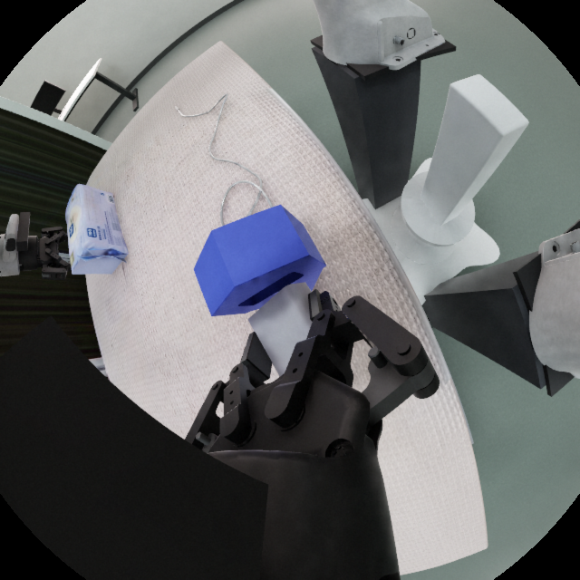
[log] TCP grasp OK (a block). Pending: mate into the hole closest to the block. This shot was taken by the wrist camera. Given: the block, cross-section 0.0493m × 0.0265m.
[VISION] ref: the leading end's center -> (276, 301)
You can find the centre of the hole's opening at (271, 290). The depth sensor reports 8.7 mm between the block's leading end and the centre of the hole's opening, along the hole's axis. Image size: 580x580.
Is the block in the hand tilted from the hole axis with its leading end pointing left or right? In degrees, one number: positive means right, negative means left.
-4
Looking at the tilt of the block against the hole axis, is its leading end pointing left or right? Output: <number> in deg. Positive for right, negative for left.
-4
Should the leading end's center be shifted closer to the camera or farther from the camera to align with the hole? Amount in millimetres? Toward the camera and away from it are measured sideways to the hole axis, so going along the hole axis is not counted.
Unclear from this view: somewhere between 10.0 mm closer and 3.0 mm farther. I'd look again from closer, or from another side.
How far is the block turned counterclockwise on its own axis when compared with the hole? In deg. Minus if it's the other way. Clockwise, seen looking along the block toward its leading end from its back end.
16
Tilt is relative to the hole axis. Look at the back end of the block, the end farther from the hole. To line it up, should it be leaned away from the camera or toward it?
Away
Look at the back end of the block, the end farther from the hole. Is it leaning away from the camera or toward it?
Toward it
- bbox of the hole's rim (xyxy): [235, 271, 305, 306]
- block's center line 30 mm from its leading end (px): (296, 336)
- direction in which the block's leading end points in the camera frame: [-0.50, -0.83, 0.25]
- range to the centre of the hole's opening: 18.1 cm
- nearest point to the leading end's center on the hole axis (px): (276, 300)
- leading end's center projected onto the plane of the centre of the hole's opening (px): (271, 291)
